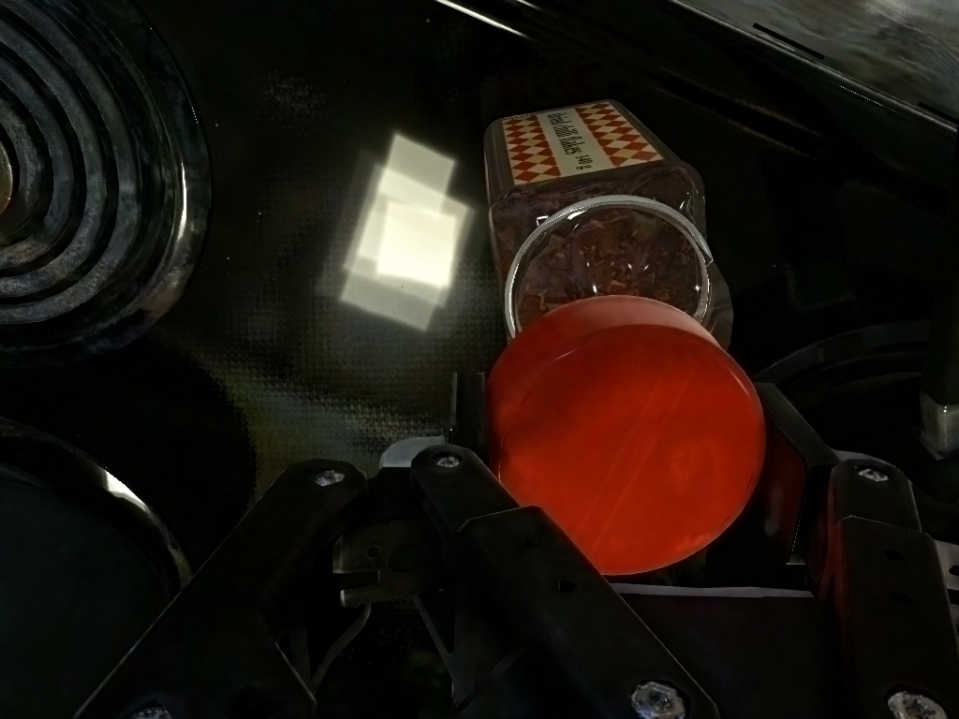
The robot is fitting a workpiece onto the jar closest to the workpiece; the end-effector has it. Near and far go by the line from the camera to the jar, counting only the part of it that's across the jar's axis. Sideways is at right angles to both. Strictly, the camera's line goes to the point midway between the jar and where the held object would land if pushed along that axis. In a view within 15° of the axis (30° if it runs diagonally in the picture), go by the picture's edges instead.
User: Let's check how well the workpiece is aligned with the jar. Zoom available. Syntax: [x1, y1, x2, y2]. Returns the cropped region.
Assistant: [370, 50, 890, 570]
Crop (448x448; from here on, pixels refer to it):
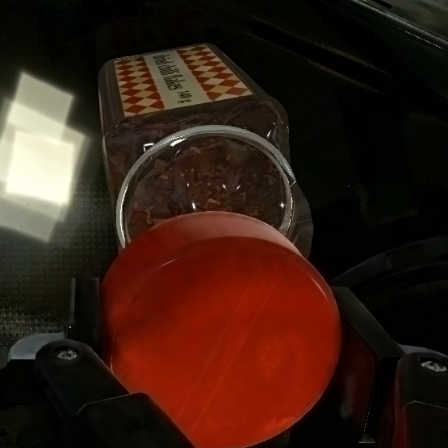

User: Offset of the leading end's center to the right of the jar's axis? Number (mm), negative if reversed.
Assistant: -9.8

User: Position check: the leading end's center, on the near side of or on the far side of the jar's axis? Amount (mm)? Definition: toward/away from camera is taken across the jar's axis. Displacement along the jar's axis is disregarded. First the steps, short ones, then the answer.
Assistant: Leading end at [204, 314], jar at [219, 244]
Gap along the axis ≈ 15.9 mm
Pushed straight on, it lands at [195, 284]
Its miss has a component of 30.5 px to the far side
Scale that way ≈ 3.19 px/mm
Offset = 30.5 / 3.19 = 9.6 mm
Answer: Far side, 9.6 mm

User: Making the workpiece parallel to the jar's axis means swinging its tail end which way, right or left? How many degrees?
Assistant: Left, 5°

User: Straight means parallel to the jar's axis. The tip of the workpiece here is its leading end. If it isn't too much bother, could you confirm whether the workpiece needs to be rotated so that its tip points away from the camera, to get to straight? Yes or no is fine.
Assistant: No

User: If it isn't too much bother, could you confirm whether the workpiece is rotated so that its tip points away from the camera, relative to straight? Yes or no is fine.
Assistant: Yes
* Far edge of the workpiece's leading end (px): [236, 401]
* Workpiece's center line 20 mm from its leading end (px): [222, 351]
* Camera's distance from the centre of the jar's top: 18.0 cm
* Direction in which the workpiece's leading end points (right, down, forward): [-0.05, -0.35, 0.93]
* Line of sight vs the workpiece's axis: 28°
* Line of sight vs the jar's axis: 28°
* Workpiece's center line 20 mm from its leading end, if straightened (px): [217, 360]
